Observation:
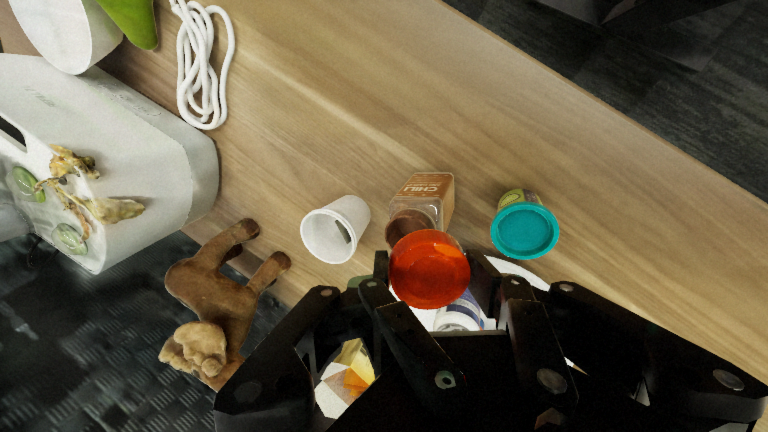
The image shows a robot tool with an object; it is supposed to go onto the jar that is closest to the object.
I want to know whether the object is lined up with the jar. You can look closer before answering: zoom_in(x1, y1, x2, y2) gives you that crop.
zoom_in(320, 130, 540, 350)
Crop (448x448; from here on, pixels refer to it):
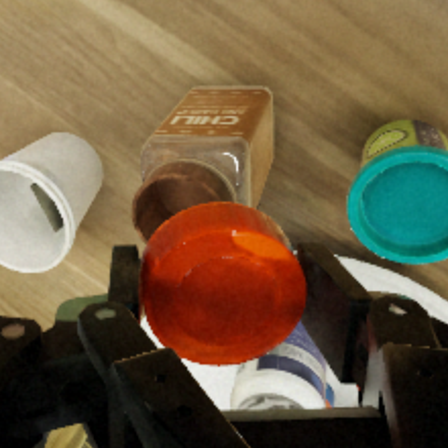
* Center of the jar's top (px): (178, 219)
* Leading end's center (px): (215, 271)
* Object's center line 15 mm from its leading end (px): (226, 301)
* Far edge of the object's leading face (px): (190, 333)
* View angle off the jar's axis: 33 deg
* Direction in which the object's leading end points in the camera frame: [-0.04, -0.38, 0.92]
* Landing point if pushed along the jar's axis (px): (241, 204)
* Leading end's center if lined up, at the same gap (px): (142, 285)
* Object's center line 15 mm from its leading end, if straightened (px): (204, 302)
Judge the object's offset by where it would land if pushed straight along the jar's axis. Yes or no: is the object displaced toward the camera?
Yes
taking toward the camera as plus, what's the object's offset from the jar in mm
+16.6 mm
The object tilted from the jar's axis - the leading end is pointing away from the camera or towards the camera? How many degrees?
Away, 11 deg
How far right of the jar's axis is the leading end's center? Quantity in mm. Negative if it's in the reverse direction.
17.7
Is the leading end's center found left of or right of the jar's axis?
Right
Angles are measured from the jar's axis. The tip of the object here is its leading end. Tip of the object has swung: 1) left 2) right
1
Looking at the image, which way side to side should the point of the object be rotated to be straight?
Right
